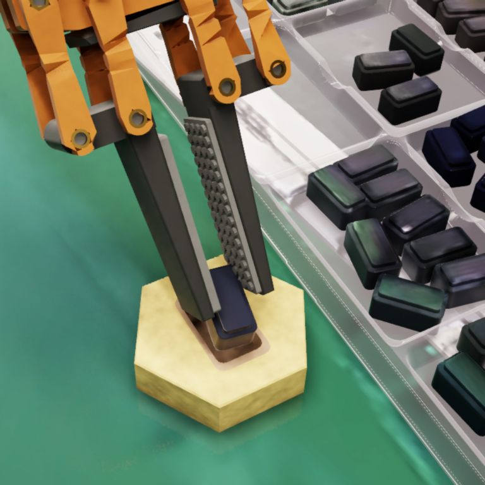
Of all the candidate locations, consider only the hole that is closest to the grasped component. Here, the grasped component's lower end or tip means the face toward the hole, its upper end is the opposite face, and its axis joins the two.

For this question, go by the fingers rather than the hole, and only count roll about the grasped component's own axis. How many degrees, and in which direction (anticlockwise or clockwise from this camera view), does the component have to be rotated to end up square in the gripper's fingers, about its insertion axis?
9°, anticlockwise
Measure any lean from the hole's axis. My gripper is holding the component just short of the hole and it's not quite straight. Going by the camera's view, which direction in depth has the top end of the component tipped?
Toward the camera
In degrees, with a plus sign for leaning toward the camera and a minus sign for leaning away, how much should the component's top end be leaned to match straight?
-13°
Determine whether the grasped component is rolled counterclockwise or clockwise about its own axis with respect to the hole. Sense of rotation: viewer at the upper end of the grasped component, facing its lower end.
clockwise
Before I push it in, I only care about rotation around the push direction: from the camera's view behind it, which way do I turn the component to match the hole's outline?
Counterclockwise
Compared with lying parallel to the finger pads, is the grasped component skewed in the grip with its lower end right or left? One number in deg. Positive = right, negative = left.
-1
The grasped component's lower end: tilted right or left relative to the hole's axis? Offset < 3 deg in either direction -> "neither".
left
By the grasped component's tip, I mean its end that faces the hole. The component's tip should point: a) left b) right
b
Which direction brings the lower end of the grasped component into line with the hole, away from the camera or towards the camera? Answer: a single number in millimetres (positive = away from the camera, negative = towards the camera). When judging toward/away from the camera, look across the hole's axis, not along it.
0.0
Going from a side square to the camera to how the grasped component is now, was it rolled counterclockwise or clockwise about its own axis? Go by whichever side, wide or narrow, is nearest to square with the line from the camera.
counterclockwise
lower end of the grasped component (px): (223, 314)
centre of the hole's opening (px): (221, 324)
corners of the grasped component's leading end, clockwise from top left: (192, 286), (229, 277), (254, 342), (216, 353)
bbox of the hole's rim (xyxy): [180, 286, 265, 365]
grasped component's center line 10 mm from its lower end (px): (226, 302)
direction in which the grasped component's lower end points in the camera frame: [-0.14, 0.49, 0.86]
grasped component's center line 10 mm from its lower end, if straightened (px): (223, 296)
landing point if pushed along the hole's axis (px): (222, 324)
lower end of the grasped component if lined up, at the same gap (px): (222, 314)
